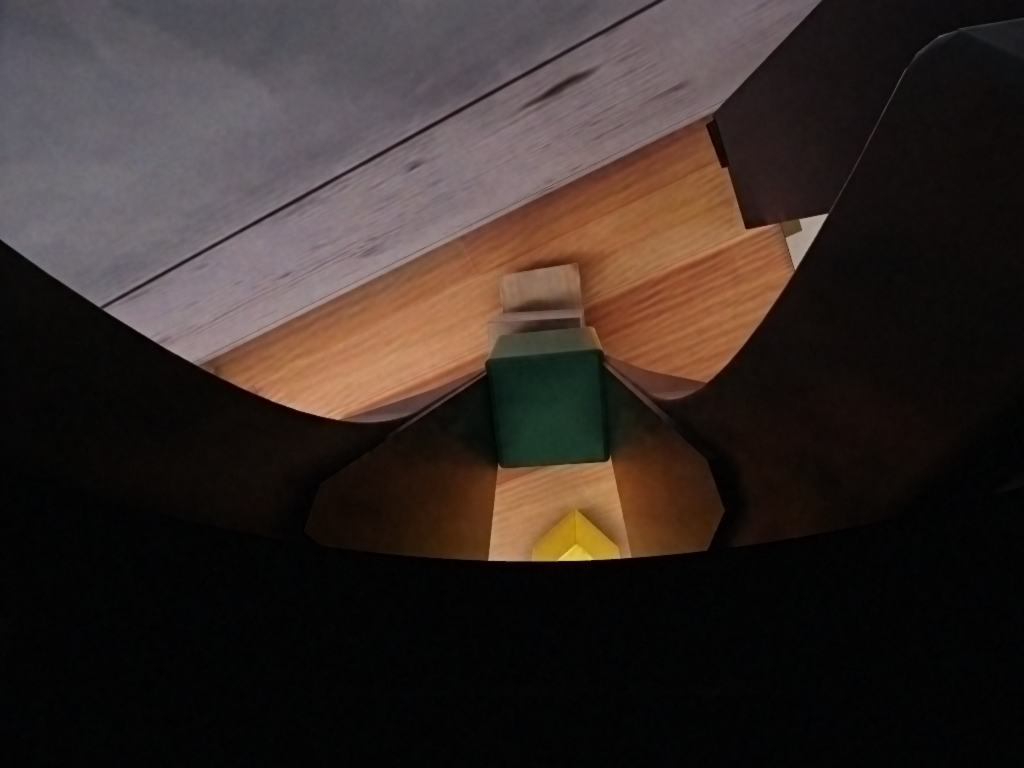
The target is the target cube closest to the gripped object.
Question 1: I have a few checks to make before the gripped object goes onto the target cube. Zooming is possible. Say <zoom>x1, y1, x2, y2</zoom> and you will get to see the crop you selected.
<zoom>450, 290, 650, 490</zoom>
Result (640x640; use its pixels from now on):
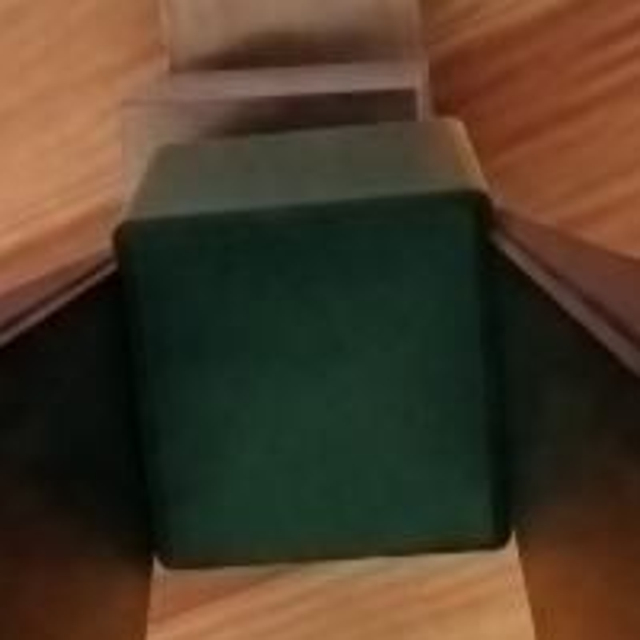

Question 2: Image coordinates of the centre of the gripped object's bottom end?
[319, 281]

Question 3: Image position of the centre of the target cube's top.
[273, 250]

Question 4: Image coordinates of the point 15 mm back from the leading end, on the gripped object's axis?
[318, 336]

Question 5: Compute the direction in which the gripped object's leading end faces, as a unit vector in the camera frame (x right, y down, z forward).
[0.08, -0.32, 0.94]

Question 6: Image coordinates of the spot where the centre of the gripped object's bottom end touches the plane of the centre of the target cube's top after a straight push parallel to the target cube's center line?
[321, 272]

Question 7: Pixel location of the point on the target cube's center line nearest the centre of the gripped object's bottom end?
[270, 259]

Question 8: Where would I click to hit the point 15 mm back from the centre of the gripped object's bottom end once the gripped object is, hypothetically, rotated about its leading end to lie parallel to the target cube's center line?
[313, 321]

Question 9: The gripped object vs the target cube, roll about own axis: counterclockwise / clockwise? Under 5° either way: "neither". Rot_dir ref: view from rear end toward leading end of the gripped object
neither

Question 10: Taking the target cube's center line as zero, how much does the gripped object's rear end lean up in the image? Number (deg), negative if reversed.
-5

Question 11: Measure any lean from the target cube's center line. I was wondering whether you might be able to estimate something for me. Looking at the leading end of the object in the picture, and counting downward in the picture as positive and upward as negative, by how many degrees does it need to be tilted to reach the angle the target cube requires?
+5°

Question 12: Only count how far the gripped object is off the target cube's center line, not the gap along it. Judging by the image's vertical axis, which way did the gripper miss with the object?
Down

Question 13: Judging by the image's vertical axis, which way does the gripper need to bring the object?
Up

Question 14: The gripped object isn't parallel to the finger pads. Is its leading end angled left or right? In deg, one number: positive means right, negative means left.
0

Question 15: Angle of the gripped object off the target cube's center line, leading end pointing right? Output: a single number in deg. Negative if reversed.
-2
